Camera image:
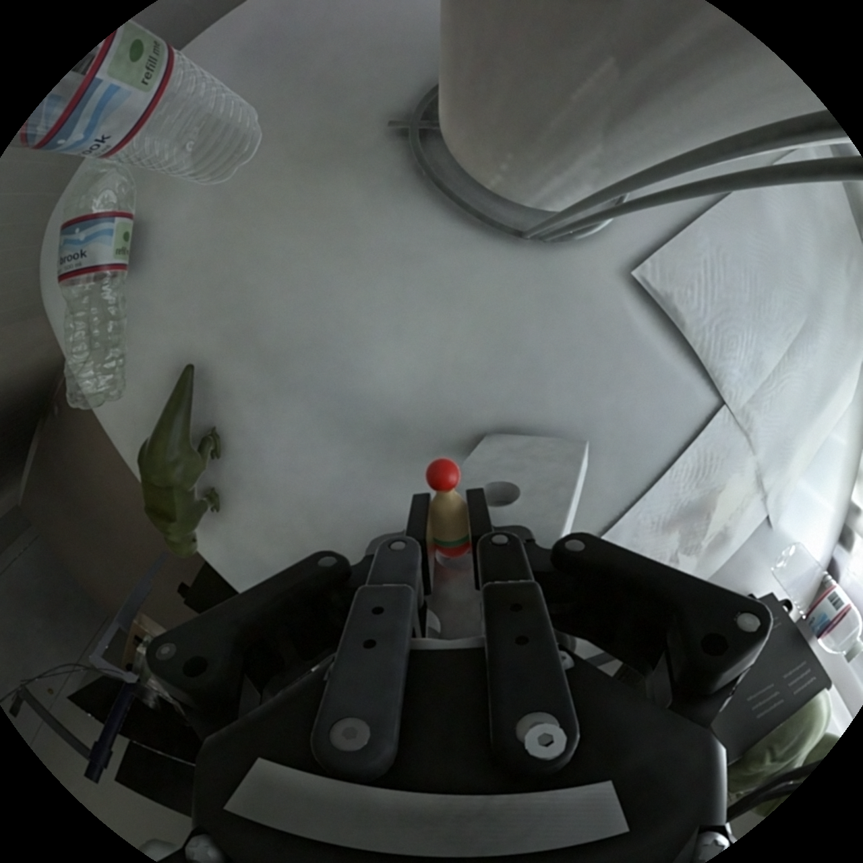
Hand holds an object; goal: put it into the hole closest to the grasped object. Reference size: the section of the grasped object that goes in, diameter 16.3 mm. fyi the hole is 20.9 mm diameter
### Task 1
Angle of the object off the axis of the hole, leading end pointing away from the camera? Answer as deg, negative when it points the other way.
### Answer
1

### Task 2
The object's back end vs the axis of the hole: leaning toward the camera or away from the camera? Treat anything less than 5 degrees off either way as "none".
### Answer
none

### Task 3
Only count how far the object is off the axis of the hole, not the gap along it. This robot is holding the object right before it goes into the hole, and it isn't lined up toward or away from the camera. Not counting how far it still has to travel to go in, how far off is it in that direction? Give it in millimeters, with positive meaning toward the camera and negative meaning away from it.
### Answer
-1.6 mm

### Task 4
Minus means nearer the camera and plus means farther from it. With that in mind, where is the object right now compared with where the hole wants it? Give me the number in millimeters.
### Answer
+1.6 mm
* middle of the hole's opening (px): (462, 550)
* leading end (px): (454, 547)
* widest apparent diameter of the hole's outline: 54 px
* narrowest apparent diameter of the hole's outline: 36 px
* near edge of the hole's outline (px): (465, 569)
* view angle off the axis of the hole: 47 degrees
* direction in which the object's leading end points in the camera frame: [0.15, 0.90, 0.41]
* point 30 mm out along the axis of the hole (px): (452, 487)
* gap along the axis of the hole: 0.0008 m
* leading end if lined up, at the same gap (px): (462, 549)
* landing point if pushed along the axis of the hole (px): (454, 549)
